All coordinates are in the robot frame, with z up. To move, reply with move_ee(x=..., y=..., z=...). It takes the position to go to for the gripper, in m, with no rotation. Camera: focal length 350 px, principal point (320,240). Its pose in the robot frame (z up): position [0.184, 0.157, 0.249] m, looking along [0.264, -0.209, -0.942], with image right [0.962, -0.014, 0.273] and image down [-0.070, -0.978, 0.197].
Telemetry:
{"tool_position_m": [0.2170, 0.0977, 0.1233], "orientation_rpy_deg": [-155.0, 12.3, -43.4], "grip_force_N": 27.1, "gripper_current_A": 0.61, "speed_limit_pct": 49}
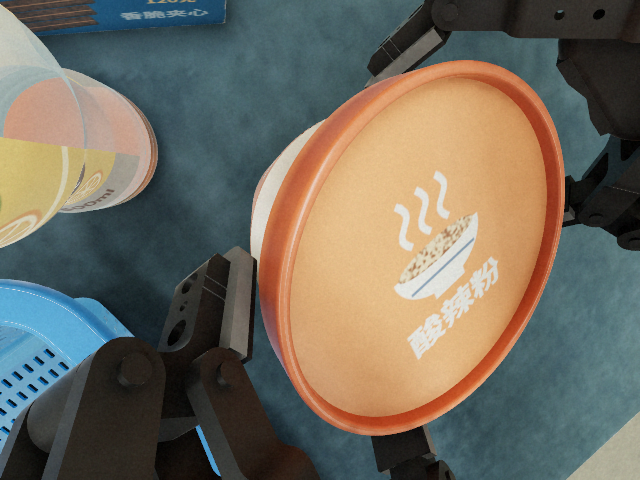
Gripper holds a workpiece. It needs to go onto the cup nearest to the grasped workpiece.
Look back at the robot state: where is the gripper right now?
[0.2170, 0.0977, 0.1233]
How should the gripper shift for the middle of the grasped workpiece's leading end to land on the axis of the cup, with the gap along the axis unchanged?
move_ee(x=0.2168, y=0.0971, z=0.1233)
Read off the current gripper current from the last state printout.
0.61 A
